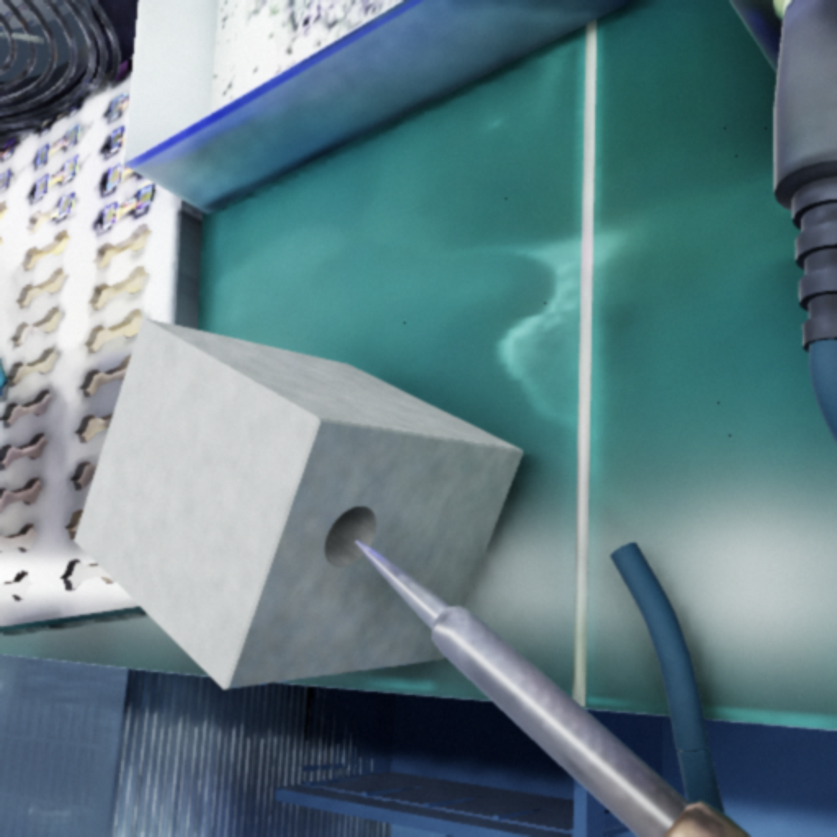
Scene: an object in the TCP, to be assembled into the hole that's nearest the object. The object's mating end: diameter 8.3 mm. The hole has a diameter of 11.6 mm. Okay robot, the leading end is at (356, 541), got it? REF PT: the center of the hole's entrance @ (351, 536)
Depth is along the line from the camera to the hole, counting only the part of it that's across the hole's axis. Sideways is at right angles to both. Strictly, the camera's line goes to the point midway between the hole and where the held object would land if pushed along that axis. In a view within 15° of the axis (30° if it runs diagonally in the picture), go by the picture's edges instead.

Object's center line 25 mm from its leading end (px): (460, 635)
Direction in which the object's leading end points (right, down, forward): [-0.70, -0.54, 0.47]
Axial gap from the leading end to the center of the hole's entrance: 1.3 mm
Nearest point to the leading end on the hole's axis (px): (356, 540)
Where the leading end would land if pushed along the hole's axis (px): (351, 537)
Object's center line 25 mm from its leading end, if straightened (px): (459, 611)
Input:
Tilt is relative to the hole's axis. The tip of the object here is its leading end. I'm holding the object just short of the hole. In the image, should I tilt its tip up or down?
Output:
Down
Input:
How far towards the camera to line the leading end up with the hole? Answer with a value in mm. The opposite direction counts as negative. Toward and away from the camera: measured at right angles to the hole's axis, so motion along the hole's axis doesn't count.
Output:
0.2
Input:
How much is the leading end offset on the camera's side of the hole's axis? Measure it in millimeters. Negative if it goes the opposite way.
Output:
-0.2
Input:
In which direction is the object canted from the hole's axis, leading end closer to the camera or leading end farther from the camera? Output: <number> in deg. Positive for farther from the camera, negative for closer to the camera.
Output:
-13.0
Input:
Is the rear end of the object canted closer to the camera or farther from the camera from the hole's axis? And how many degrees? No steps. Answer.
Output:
13.0° farther
